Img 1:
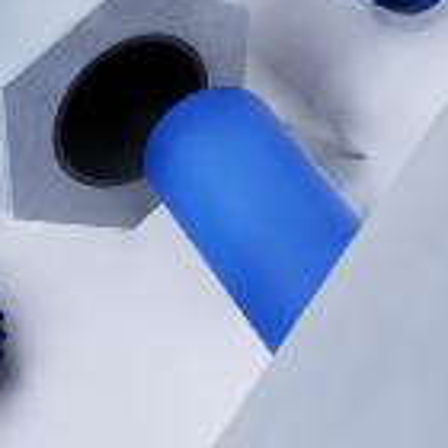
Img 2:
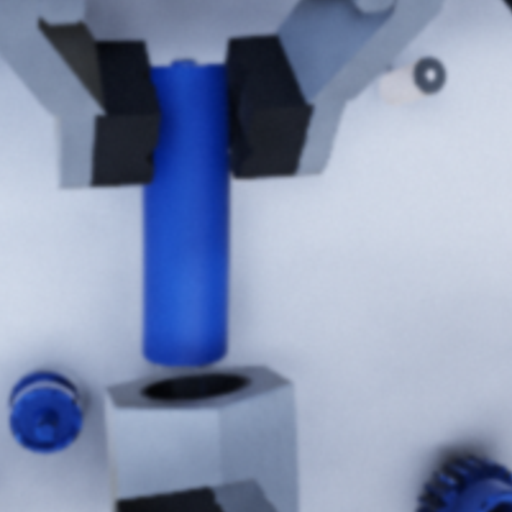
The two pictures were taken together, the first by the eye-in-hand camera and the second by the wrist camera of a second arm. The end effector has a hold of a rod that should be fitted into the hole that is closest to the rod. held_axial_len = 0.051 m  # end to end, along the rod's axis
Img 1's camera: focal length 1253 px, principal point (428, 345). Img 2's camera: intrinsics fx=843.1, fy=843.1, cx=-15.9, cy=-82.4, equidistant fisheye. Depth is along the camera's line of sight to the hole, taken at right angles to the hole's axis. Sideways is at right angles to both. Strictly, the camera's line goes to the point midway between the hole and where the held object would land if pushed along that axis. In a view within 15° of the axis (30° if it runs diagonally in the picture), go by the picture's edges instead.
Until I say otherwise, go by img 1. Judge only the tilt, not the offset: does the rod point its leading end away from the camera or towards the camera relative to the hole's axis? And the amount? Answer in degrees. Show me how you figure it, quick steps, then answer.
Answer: If it were straight, the rod would be seen about 52° from end-on
It's seen about 45° from end-on
Its rear end leans 52 - 45 = 7° towards the camera, so its leading end points away from the camera
Answer: 7° away

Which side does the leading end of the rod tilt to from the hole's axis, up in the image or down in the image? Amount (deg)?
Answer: 7° up

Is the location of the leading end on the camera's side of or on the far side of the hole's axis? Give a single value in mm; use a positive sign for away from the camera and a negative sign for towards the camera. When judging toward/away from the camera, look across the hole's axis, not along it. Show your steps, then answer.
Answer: Img 1: leading end at (207, 143), hole at (133, 113)
Img 2: leading end at (184, 355), hole at (195, 386)
Let g be the gap along the axis, d the offset away from img 1's camera, and s the offset downward in img 1
s ≈ -3.0 mm
In img 1 it looks 7.3 mm out along the axis: 0.75 g + 0.66 d + 0.01 s = 7.3
In img 2 it looks 5.6 mm out along the axis: 0.97 g + 0.22 d - 0.05 s = 5.6
Solving: g = 4.2 mm, d = 6.4 mm
Answer: +6.4
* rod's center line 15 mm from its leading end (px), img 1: (275, 231)
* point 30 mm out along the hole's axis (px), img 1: (319, 293)
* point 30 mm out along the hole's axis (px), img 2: (182, 207)
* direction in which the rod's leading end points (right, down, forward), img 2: [0.01, 0.98, -0.18]
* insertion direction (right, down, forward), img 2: [0.06, 0.94, -0.34]
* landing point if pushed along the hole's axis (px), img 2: (186, 378)
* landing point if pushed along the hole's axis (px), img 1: (184, 121)

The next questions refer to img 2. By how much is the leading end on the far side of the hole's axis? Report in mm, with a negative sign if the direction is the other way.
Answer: +6.9
